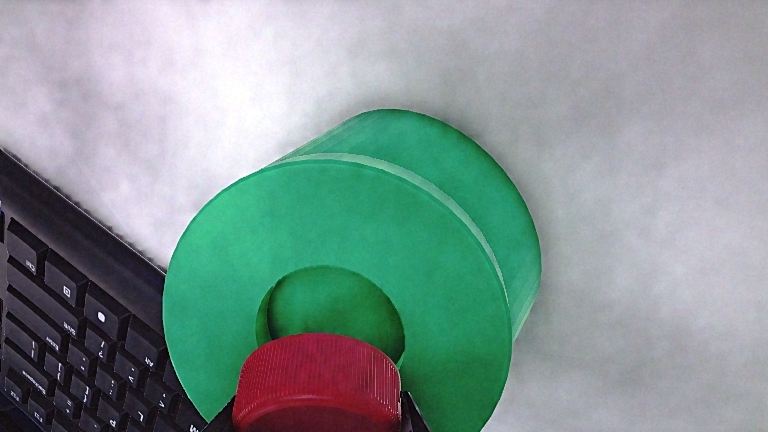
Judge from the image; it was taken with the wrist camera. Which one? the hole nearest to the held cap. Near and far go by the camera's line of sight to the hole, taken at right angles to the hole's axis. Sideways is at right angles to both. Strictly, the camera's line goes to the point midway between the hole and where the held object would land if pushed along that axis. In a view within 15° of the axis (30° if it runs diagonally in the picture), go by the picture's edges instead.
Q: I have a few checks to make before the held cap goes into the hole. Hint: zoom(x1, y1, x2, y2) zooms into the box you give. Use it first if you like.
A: zoom(160, 92, 500, 432)
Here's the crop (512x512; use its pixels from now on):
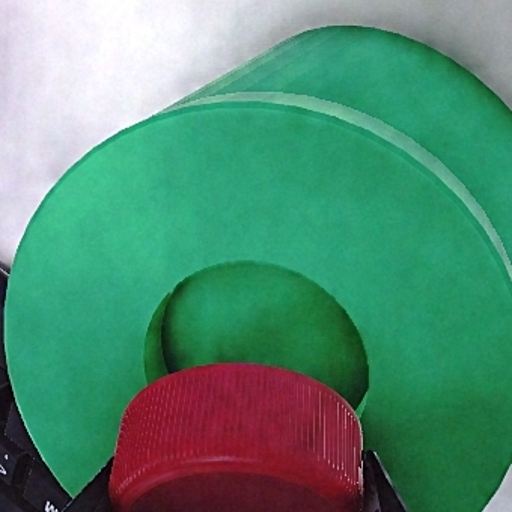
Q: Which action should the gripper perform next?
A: Swing the held cap's back end 18.8° to the left and 20.0° nearer to the camera, pivoting on its leading end. Shift the held cap 2.8 mm to the left and 1.1 mm nearer to the camera. Then slide it straight in.
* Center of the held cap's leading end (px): (242, 438)
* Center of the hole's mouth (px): (254, 370)
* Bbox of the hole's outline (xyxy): [143, 261, 368, 472]
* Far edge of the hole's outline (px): (209, 458)
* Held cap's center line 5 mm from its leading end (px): (239, 473)
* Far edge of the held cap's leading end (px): (198, 495)
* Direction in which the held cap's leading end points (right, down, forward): [-0.01, -0.64, 0.77]
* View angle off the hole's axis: 30.2°
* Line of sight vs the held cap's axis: 56.9°
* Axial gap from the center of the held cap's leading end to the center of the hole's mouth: 14.4 mm
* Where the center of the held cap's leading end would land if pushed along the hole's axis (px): (268, 385)
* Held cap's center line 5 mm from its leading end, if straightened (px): (231, 460)
